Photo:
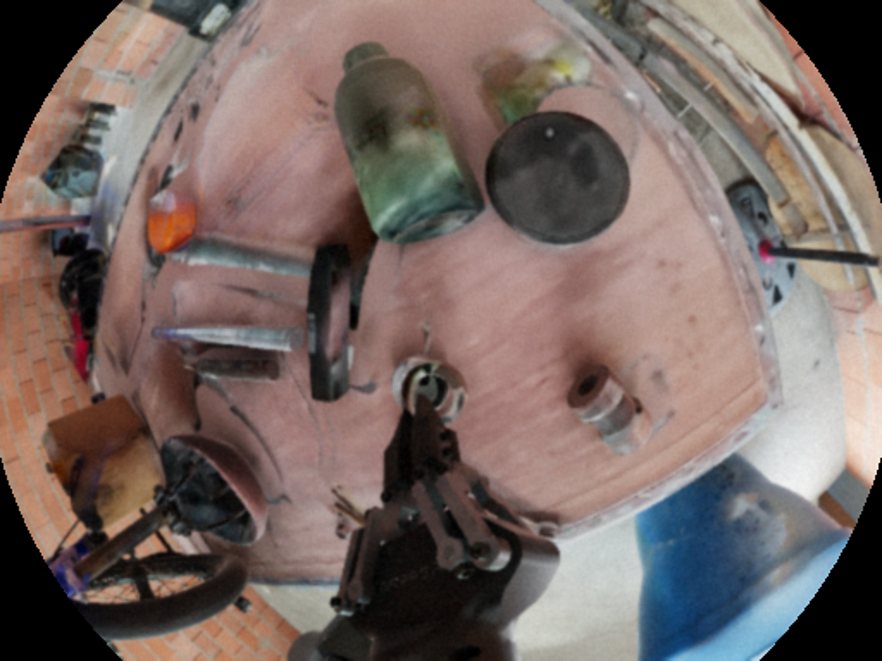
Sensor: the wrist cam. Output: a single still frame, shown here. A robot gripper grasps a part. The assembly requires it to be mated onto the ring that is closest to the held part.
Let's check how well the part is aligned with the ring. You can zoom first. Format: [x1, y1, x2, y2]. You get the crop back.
[330, 280, 530, 480]
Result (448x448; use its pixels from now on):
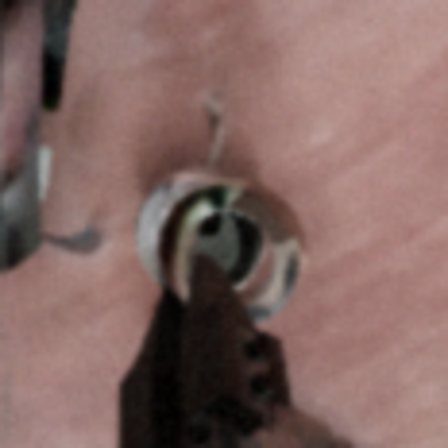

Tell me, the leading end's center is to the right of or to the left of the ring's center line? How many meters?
right, 0.014 m

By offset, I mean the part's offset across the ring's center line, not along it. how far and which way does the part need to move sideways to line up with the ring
14 mm left

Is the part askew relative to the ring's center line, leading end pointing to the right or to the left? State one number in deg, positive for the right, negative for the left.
0.9

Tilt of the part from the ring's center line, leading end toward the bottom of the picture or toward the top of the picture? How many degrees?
down, 5.1°

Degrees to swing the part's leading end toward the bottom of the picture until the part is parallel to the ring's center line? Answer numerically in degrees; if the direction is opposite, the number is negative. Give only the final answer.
-5.1

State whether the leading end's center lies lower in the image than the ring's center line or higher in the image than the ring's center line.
higher

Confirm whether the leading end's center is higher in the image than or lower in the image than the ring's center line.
higher
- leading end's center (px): (238, 247)
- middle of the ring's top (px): (195, 241)
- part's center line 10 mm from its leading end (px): (226, 257)
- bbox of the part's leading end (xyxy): [172, 177, 307, 313]
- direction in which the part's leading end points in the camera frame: [0.27, -0.10, 0.96]
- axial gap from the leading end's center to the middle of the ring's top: 0.006 m
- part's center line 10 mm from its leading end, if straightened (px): (227, 261)
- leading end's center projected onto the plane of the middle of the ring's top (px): (243, 239)
